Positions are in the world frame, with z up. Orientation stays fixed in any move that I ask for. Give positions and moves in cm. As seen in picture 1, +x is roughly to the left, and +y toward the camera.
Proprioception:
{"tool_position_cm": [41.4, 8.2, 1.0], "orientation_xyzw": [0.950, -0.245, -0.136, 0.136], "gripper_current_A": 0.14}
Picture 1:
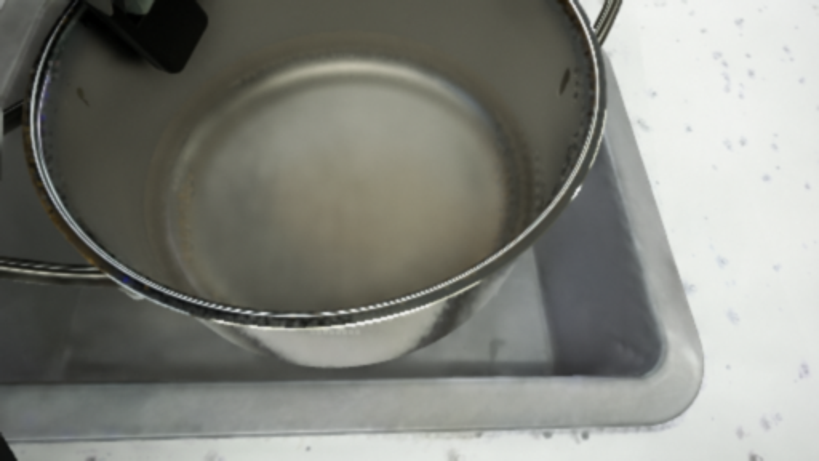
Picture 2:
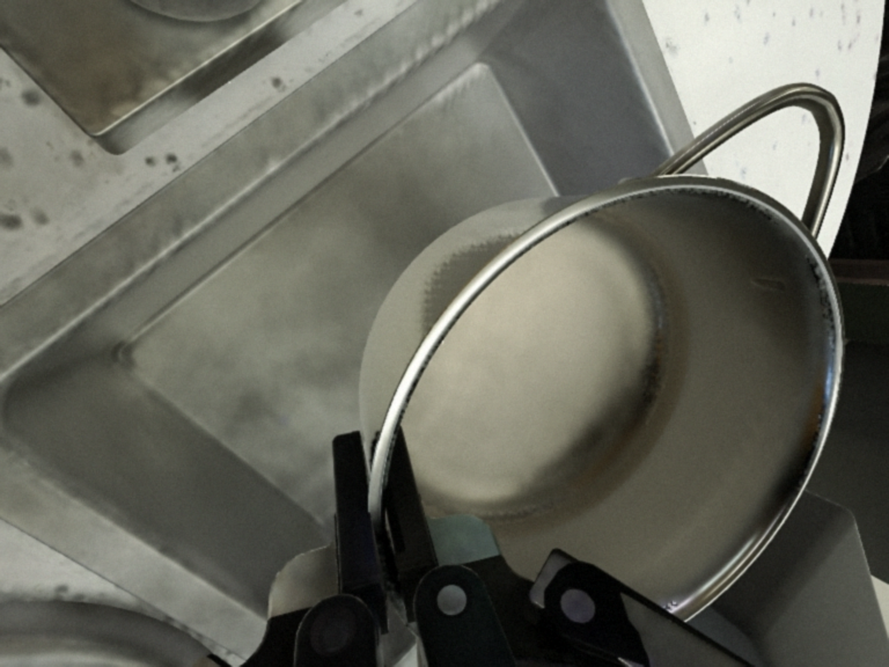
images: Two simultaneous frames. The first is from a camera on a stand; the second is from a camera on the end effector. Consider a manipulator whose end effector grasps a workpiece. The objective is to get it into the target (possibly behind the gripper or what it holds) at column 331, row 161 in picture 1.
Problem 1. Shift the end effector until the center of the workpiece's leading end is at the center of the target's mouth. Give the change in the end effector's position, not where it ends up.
[0.6, -1.9, -0.8]
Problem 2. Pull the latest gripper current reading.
0.14 A
